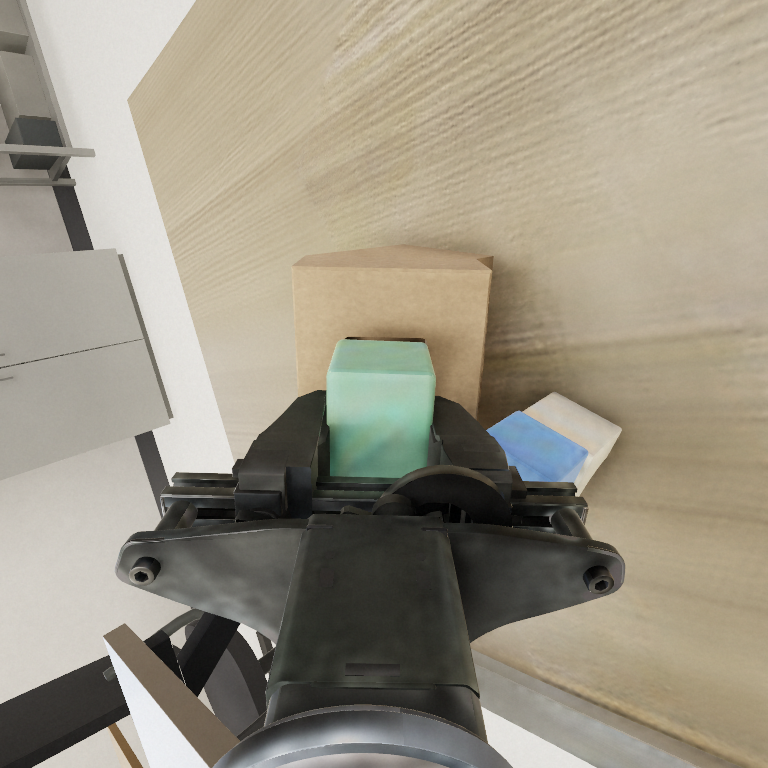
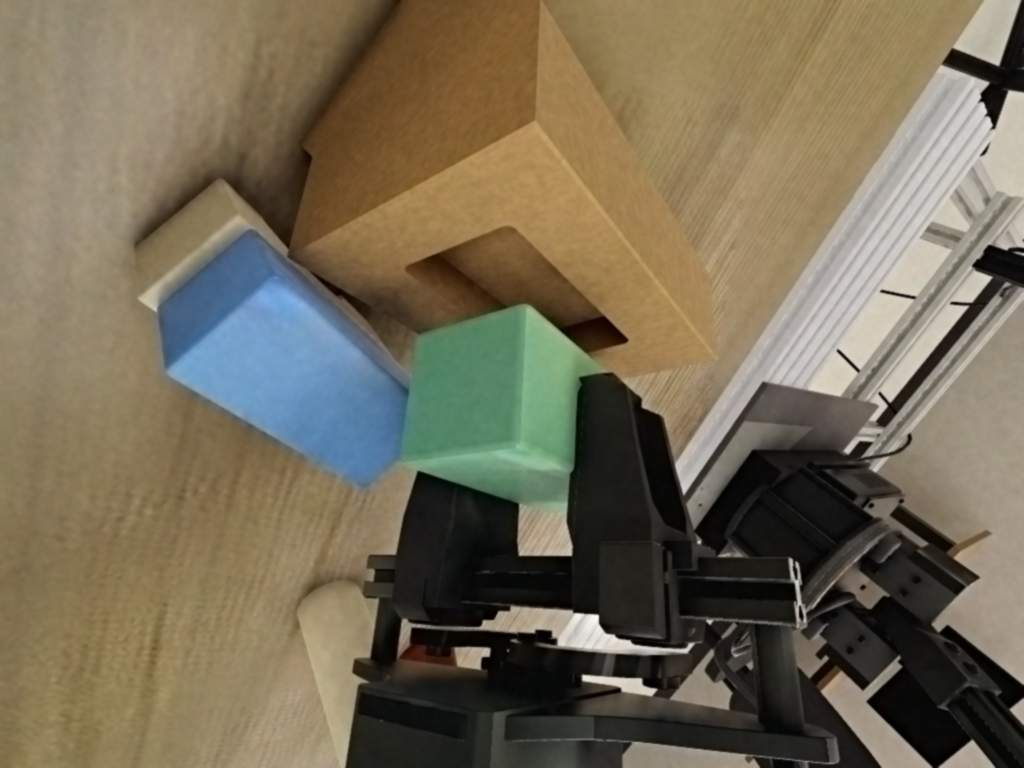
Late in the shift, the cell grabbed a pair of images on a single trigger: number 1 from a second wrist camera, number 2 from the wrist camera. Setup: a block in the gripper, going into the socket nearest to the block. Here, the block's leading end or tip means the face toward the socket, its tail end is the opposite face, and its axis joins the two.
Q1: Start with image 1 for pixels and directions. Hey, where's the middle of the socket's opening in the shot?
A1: (383, 413)
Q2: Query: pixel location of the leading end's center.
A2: (379, 421)
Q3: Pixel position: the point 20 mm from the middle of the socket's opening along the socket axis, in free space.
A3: (383, 438)
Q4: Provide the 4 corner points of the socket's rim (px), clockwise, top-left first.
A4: (342, 336), (428, 338), (420, 481), (344, 479)
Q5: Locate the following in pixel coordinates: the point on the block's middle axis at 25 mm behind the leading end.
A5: (378, 459)
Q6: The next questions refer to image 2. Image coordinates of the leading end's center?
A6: (540, 368)
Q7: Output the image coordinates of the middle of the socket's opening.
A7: (527, 308)
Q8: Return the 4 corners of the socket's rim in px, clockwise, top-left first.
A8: (401, 268), (508, 221), (631, 341), (540, 364)
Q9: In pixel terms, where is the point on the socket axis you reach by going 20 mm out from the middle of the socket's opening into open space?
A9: (524, 381)
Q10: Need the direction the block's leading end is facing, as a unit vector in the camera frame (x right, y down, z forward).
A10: [0.05, -0.92, 0.39]
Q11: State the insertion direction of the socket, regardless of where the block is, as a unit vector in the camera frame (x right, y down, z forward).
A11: [0.05, -0.92, 0.39]
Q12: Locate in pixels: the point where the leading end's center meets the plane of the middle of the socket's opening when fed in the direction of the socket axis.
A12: (541, 314)
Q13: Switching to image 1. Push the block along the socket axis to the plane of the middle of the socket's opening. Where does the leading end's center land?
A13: (380, 403)
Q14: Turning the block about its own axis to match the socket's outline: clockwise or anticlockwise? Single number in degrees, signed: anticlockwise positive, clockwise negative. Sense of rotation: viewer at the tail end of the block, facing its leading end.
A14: 1
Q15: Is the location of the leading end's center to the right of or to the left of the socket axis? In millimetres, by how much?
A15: left, 1.6 mm
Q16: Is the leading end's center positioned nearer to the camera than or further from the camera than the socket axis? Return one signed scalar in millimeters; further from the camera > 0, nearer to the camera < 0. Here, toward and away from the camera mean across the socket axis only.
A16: -4.1
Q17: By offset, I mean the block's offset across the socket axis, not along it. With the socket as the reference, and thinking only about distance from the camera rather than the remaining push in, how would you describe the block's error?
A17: Closer to the camera than the target
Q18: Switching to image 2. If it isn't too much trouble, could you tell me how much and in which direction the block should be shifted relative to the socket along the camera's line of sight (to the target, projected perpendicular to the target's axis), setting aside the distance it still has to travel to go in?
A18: 2.6 mm toward the camera
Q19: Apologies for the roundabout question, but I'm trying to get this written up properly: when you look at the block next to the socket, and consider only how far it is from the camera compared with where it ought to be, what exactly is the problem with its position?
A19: It's too far from the camera
